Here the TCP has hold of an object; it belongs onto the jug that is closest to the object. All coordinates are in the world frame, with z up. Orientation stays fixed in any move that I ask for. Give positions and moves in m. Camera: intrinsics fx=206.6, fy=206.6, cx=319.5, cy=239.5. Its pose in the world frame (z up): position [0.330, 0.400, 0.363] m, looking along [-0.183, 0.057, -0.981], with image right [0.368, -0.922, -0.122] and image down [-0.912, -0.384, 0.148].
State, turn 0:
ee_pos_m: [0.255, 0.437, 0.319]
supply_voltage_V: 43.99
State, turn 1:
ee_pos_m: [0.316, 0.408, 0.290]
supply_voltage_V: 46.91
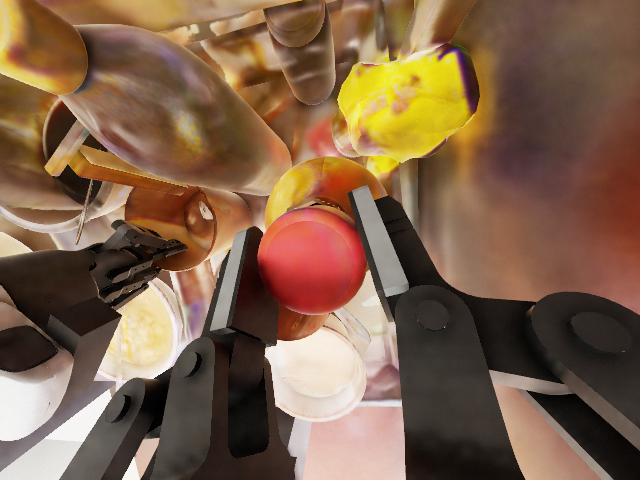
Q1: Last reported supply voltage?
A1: 46.91 V
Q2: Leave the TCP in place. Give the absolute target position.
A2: [0.316, 0.408, 0.290]
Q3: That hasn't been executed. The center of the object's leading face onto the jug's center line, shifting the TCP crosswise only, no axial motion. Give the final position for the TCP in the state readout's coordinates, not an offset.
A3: [0.320, 0.414, 0.290]
